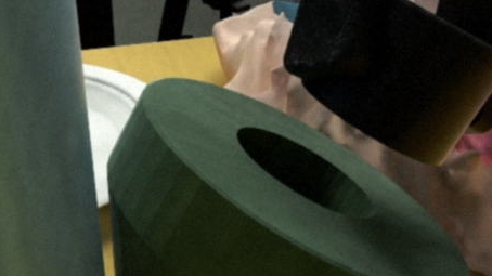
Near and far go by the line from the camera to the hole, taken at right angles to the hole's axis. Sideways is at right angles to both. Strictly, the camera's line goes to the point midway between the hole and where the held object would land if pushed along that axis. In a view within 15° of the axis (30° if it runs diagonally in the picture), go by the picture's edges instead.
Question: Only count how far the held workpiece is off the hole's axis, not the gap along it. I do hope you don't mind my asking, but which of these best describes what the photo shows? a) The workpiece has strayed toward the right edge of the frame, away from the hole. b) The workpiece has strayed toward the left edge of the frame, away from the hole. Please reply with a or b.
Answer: a
